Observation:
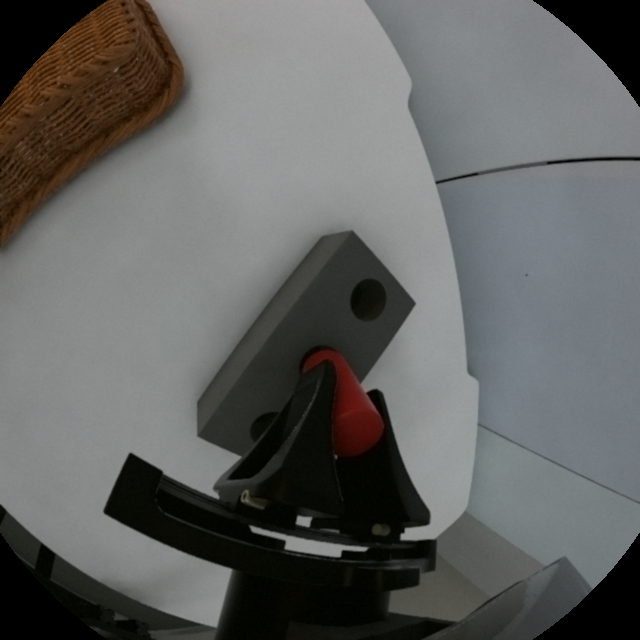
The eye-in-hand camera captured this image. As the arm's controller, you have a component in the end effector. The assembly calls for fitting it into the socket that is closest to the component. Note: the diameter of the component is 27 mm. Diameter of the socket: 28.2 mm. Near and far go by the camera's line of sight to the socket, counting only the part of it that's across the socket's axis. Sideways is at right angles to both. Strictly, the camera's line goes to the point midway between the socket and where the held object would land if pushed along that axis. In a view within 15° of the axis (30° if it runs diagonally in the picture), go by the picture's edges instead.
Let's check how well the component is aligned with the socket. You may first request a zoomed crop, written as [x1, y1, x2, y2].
[220, 280, 420, 480]
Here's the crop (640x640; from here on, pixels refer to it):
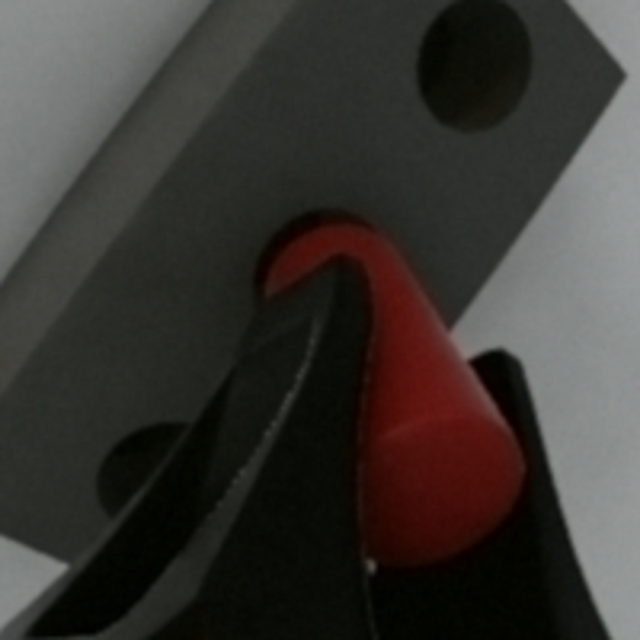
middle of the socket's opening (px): [321, 277]

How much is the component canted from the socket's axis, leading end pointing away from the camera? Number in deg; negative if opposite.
+5

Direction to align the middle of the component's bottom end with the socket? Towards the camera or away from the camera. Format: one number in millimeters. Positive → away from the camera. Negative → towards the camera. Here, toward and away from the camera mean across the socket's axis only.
-0.5
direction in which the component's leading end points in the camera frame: [-0.19, -0.30, 0.94]
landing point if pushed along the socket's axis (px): [323, 278]
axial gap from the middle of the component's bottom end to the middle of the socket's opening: 5.5 mm
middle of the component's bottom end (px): [335, 288]
